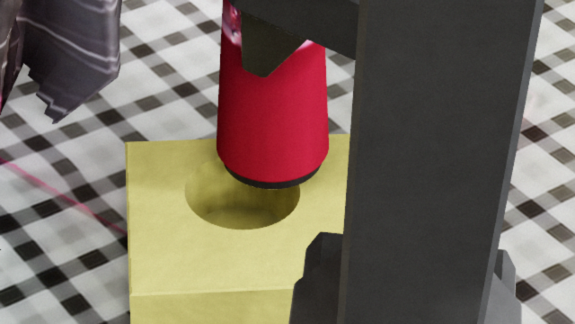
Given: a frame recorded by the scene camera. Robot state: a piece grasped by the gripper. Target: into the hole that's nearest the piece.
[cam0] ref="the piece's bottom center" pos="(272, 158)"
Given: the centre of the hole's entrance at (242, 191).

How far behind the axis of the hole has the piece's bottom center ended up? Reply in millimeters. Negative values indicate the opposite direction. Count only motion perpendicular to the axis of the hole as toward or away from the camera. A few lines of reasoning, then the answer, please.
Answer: Bottom at (272, 158), hole at (242, 191)
Gap along the axis ≈ 2.6 mm
Pushed straight in, it lands at (272, 162)
Its miss has a component of 28.9 px away from the viewer
Scale that way ≈ 1.45 px/mm
Offset = 28.9 / 1.45 = 19.9 mm
So: 19.9
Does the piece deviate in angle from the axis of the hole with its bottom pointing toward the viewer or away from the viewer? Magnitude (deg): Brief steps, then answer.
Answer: Bottom at (272, 158)
30 mm back along its center line: (272, 105)
If it were straight, that would be at (274, 105)
The difference has a component of 0.2 px toward the viewer
At about 1.39 px/mm, that's 0.2 / 1.39 = 0.1 mm
Its rear end leans asin(0.1 / 30) = 0° that way
So: 0°
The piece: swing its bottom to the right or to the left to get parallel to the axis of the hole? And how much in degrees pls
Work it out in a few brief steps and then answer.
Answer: Bottom at (272, 158)
30 mm back along its center line: (272, 105)
If it were straight, that would be at (274, 105)
The difference has a component of 1.7 px to the left
At about 2.29 px/mm, that's 1.7 / 2.29 = 0.7 mm
Its rear end leans asin(0.7 / 30) = 1° that way, so its bottom points to the right
So: Left, 1°
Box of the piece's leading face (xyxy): [222, 127, 322, 191]
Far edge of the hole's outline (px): (243, 154)
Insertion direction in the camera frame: [-0.03, 0.77, 0.63]
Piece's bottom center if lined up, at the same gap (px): (242, 186)
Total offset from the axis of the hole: 23.8 mm
